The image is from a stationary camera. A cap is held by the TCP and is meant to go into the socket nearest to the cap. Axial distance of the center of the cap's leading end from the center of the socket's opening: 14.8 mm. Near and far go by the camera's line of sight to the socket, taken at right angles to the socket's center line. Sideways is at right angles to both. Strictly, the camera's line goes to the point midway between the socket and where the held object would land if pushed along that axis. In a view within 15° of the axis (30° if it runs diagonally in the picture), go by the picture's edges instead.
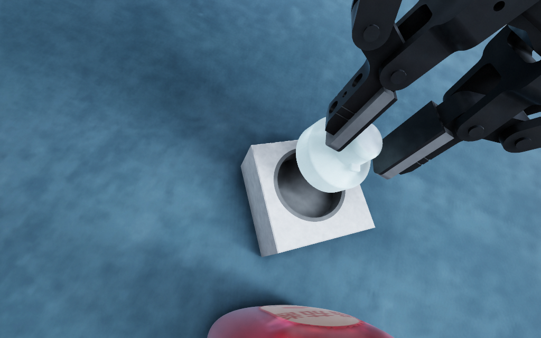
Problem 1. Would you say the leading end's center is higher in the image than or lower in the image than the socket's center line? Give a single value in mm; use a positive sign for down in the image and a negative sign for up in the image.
-6
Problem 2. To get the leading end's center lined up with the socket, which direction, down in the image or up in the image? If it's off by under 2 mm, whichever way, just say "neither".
Down
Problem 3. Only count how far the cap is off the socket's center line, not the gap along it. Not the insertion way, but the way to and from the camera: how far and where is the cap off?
10 mm too far from the camera
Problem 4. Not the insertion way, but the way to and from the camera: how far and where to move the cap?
10 mm closer to the camera
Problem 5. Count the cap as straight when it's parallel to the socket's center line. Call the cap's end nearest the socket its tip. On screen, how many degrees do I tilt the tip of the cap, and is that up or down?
9.3°, down
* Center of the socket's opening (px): [310, 182]
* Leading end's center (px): [326, 158]
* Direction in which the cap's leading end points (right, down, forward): [-0.39, 0.23, 0.89]
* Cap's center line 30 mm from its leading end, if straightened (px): [354, 134]
